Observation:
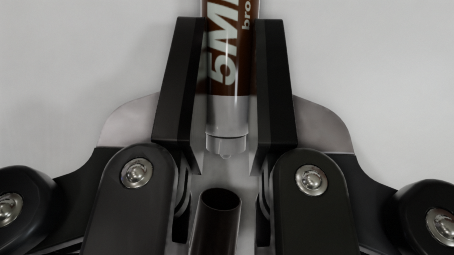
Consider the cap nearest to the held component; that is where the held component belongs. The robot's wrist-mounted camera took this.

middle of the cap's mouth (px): (220, 198)
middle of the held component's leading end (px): (225, 158)
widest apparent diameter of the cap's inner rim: 39 px
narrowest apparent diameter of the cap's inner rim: 22 px
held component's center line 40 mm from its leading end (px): (229, 34)
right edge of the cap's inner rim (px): (239, 201)
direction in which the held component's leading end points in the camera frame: [-0.03, 0.97, 0.24]
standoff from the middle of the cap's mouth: 16.9 mm
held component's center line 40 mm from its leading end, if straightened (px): (244, 36)
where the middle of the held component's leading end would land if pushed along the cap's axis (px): (219, 201)
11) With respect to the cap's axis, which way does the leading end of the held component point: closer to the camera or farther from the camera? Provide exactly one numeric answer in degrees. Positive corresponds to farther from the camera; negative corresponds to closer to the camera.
-0.2
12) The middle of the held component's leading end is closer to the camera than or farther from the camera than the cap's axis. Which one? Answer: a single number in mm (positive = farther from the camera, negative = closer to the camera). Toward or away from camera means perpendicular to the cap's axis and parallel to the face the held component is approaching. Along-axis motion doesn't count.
-2.1
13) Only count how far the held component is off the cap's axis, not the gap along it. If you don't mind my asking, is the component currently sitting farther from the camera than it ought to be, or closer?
closer
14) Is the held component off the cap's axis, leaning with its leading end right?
yes
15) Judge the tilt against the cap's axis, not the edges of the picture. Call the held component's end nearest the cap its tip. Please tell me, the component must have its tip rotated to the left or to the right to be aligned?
To the left.
